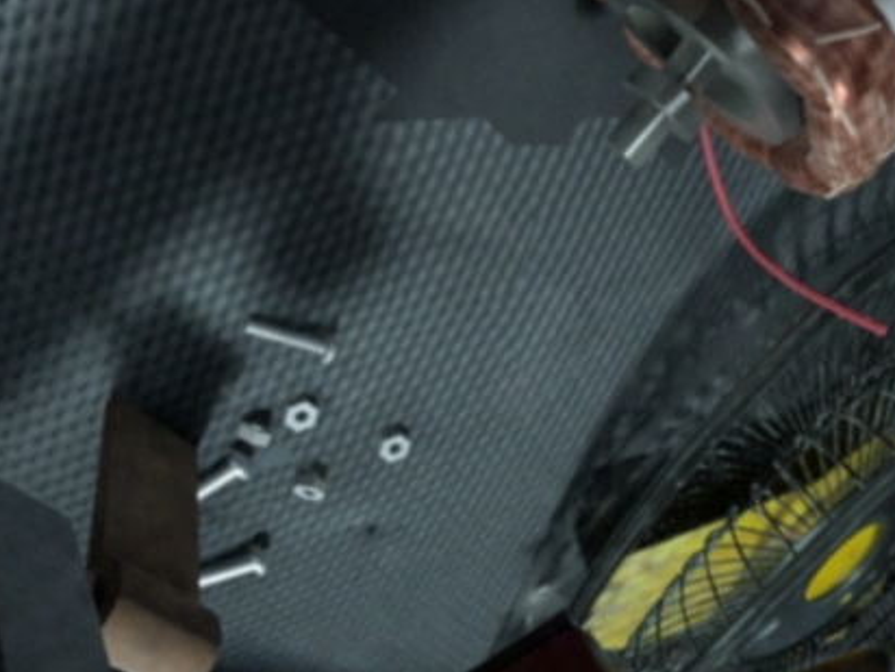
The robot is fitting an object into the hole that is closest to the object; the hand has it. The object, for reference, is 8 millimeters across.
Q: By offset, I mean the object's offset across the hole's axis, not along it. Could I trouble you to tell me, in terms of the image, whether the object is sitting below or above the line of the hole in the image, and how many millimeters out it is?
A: Above, 0.9 mm

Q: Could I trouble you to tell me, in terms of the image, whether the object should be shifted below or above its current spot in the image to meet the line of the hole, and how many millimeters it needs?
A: Below, 0.9 mm

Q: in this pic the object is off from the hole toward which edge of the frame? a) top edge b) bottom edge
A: a

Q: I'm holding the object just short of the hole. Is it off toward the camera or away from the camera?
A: It's off away from the camera.

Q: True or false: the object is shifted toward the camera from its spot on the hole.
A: False

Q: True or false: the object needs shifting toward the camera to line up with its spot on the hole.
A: True
